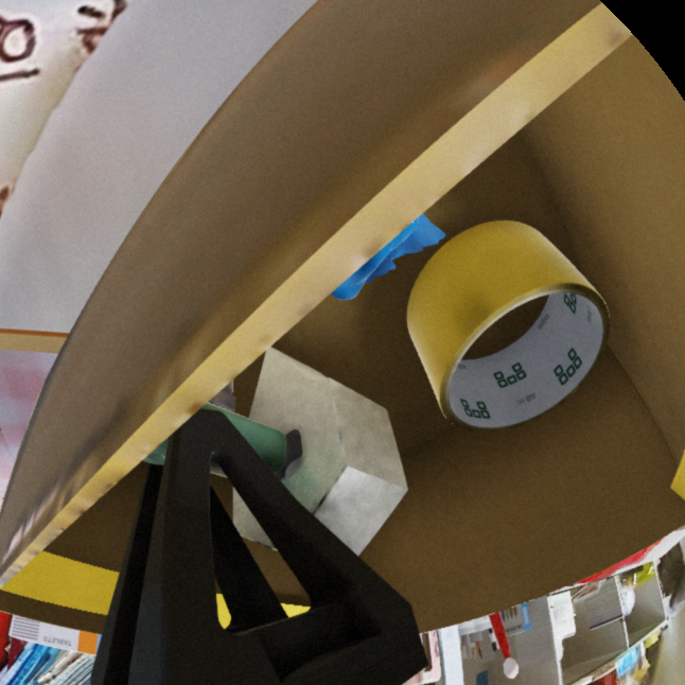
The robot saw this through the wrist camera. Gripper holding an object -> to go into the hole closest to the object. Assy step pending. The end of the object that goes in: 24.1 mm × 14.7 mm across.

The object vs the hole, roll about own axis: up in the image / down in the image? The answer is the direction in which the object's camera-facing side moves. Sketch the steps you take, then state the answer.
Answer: Across its leading end, its midline runs from (268, 477) to (271, 444)
Matched to the hole, that would run from (271, 476) to (269, 445)
So it's rolled about 13° down in the image
Answer: Down

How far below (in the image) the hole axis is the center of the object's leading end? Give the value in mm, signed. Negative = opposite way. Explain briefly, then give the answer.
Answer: Leading end at (270, 460), hole at (277, 461)
Gap along the axis ≈ 2.0 mm
Pushed straight in, it lands at (274, 462)
Its miss has a component of 2.2 px down in the image
Scale that way ≈ 2.93 px/mm
Offset = 2.2 / 2.93 = 0.8 mm
Answer: +0.8

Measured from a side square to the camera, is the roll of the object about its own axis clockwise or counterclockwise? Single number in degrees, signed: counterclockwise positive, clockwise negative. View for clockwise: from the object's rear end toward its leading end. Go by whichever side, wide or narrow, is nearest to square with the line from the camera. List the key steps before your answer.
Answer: Across its leading end, its midline runs from (268, 477) to (271, 444)
Square to the camera, that would run from (264, 477) to (275, 443)
So it's rolled about 25° counterclockwise
Answer: +25

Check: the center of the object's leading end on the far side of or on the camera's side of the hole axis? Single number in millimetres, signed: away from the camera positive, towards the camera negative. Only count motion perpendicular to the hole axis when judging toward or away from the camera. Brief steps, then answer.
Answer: Leading end at (270, 460), hole at (277, 461)
Gap along the axis ≈ 2.0 mm
Pushed straight in, it lands at (274, 462)
Its miss has a component of 2.6 px away from the camera
Scale that way ≈ 1.61 px/mm
Offset = 2.6 / 1.61 = 1.6 mm
Answer: +1.6

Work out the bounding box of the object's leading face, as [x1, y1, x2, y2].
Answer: [252, 438, 290, 481]
